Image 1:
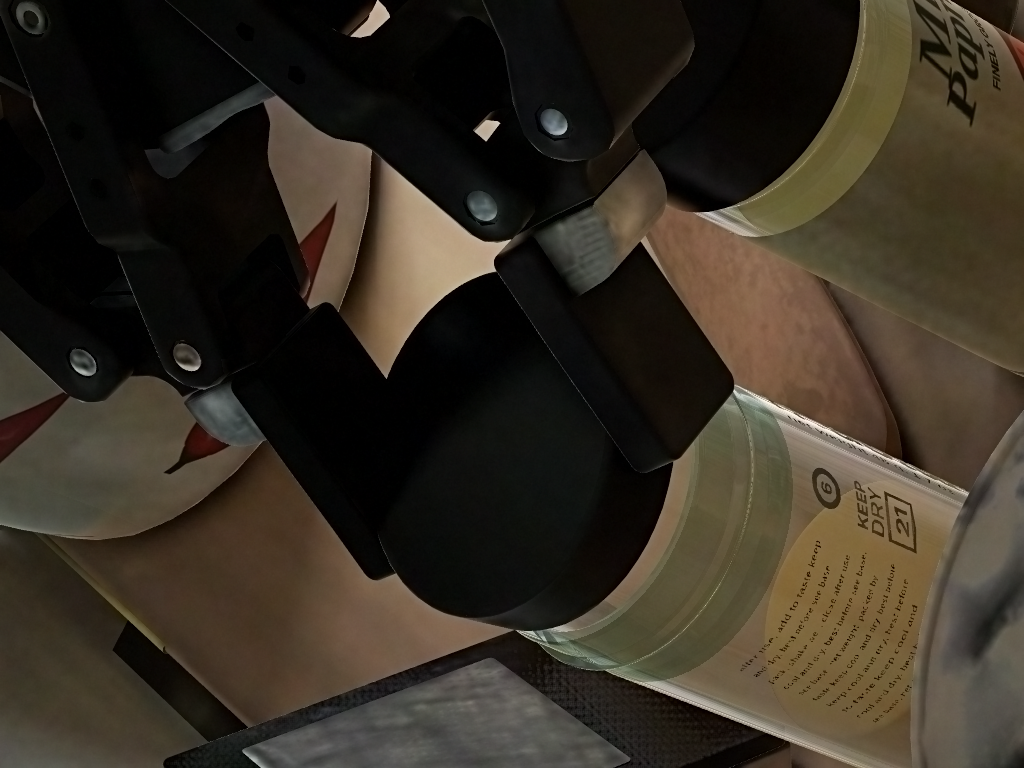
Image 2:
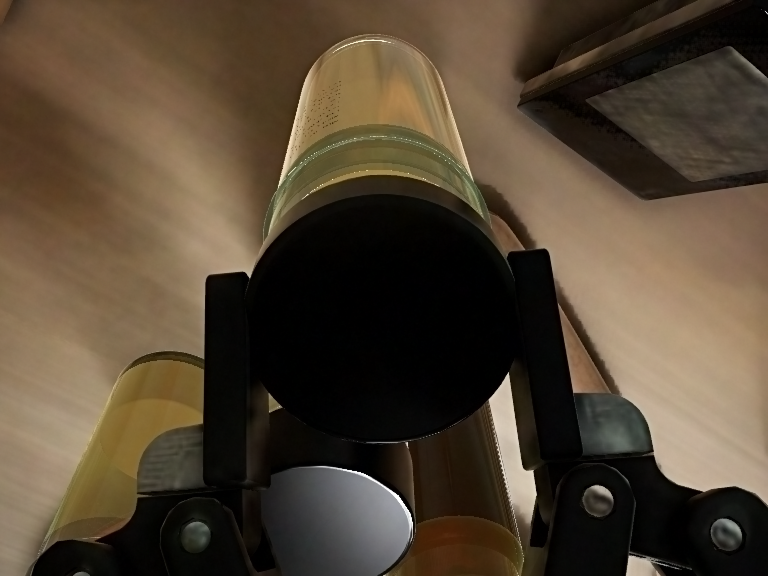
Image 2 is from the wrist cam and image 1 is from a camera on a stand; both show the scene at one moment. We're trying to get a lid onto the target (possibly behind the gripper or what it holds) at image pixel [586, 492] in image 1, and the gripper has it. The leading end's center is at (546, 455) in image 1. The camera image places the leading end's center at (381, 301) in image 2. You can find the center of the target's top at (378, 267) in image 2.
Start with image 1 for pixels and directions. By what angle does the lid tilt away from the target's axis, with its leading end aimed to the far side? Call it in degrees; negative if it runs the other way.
5
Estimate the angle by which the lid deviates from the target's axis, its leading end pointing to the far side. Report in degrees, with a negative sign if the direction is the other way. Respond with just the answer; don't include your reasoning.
5
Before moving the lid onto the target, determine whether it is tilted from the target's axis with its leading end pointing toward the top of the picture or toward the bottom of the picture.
up
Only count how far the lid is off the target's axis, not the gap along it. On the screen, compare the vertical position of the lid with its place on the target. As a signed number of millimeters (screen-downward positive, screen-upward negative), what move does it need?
+2.7 mm
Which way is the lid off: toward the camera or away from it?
Away from the camera, 2.0 mm.
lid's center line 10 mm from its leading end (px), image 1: (497, 444)
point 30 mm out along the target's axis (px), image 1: (435, 429)
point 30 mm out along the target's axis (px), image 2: (381, 358)
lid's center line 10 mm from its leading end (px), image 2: (382, 324)
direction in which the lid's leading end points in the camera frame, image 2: [-0.01, -0.40, 0.92]
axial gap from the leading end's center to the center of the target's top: 7.8 mm
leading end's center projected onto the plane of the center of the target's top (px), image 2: (381, 280)
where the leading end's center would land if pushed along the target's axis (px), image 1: (584, 471)
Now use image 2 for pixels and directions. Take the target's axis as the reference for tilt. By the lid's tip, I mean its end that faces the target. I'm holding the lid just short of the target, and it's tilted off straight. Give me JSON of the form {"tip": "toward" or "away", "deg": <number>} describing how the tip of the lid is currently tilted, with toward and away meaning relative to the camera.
{"tip": "away", "deg": 9}
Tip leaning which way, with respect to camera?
Away from the camera.
